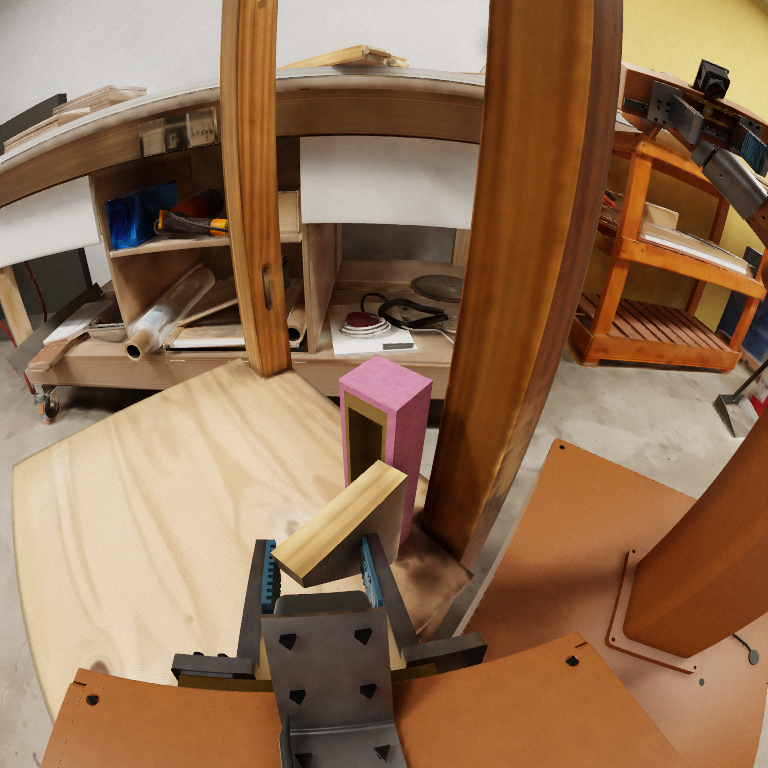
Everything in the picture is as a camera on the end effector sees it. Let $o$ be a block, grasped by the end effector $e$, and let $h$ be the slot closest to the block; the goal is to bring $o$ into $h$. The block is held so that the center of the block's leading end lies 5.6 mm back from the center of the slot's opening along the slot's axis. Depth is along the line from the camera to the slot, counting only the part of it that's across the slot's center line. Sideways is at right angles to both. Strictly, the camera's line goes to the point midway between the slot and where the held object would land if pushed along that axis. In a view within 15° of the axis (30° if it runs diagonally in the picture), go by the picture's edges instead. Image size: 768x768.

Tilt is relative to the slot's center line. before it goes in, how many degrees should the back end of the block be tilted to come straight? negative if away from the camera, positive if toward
-4°
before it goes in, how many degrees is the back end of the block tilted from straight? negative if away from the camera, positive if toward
+4°
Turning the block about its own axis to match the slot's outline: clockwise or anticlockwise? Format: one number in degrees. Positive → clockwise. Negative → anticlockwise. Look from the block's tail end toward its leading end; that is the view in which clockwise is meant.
2
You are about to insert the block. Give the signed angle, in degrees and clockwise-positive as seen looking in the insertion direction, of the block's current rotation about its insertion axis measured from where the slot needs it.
-2°
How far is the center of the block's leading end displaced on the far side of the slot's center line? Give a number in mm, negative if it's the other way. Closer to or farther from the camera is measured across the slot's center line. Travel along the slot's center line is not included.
7.5
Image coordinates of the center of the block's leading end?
(388, 514)
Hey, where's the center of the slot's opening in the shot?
(364, 469)
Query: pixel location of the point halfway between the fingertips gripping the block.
(318, 557)
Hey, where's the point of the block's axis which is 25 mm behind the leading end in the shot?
(362, 542)
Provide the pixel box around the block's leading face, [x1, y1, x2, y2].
[374, 459, 407, 557]
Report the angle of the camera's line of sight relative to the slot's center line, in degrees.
60°
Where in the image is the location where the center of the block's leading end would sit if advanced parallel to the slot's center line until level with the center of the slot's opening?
(394, 508)
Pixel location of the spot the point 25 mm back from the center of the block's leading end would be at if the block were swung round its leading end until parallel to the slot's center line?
(360, 543)
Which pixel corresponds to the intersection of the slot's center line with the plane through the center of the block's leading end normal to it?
(358, 475)
